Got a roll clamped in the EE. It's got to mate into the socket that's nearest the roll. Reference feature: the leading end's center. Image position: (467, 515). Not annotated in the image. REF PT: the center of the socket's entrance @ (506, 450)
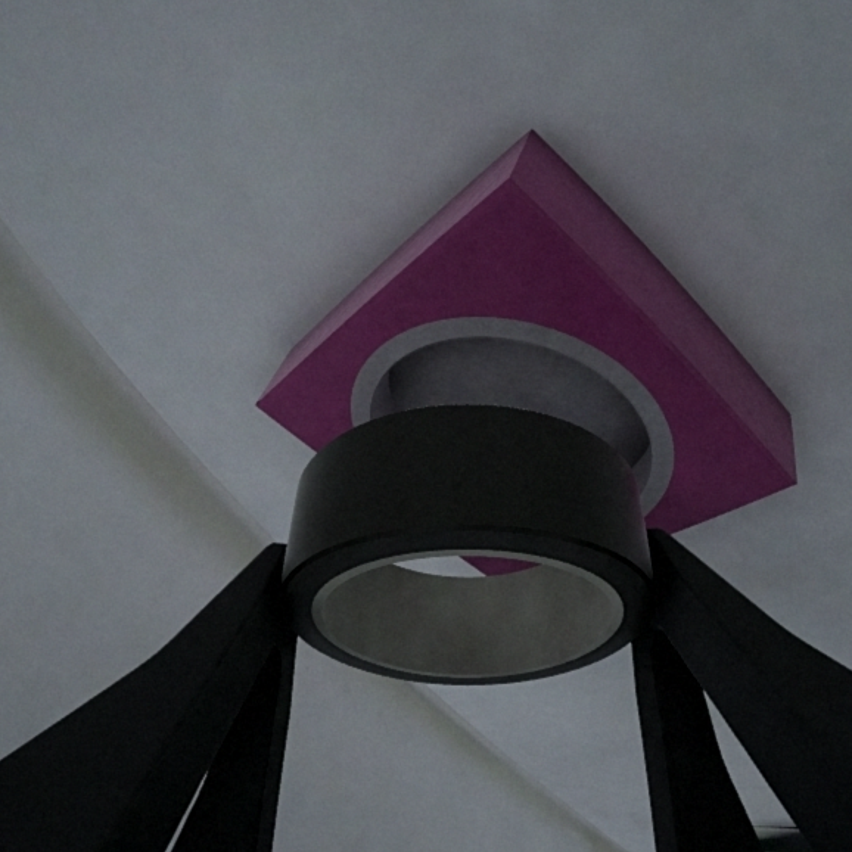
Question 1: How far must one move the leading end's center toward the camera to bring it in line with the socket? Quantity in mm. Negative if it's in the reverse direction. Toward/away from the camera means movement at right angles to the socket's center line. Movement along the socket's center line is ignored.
-11.9
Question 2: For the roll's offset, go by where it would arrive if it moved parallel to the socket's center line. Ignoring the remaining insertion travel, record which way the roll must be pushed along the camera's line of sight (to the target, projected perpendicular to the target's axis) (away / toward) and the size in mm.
Away, 11.9 mm
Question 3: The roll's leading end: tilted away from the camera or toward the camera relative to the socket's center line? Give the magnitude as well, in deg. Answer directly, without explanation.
0 degrees
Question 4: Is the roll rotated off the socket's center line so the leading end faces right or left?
left
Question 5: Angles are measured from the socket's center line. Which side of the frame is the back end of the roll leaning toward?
Right
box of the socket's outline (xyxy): [370, 337, 651, 536]
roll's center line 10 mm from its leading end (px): (467, 575)
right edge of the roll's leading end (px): (629, 527)
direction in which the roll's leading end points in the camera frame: [0.02, -0.73, 0.69]
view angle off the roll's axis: 57 degrees
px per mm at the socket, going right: 5.4
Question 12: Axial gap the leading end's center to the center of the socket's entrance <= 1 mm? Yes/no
no
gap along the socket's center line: 24.6 mm
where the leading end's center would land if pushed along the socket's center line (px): (503, 402)
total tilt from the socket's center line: 15 degrees
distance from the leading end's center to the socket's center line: 12.3 mm
